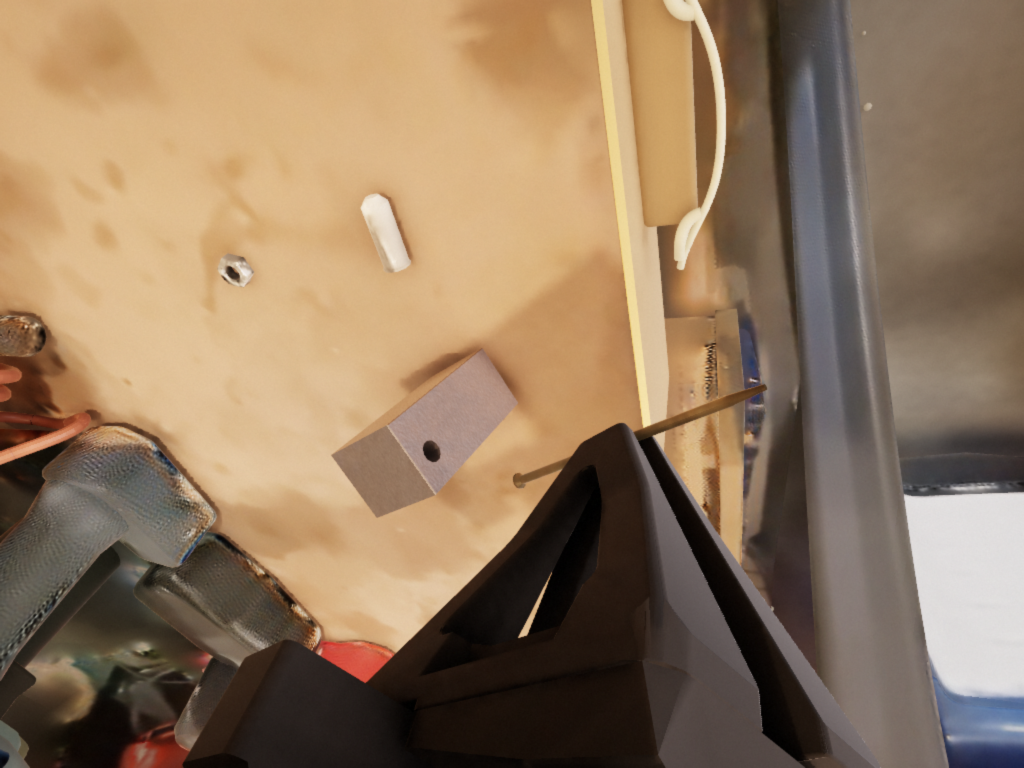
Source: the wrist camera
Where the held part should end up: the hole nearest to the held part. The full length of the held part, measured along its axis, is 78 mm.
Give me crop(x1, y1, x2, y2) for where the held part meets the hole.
crop(390, 440, 620, 670)
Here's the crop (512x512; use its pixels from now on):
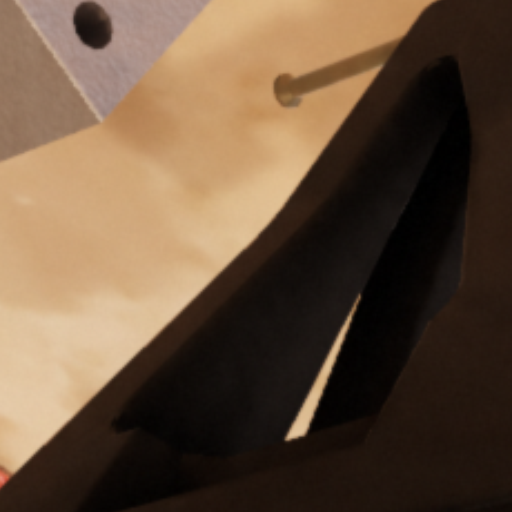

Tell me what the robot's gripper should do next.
Tilt the held part's tail end 8° away from the camera, pivoting on its leading end. Shift the held part 18.4 mm up in the image and 6.6 mm toward the camera. Then guide it straight in.

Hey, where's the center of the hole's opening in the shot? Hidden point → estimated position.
(93, 25)

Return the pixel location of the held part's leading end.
(283, 92)

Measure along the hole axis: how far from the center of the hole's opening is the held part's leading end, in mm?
22.0 mm

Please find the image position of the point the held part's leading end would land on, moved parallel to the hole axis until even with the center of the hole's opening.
(170, 133)
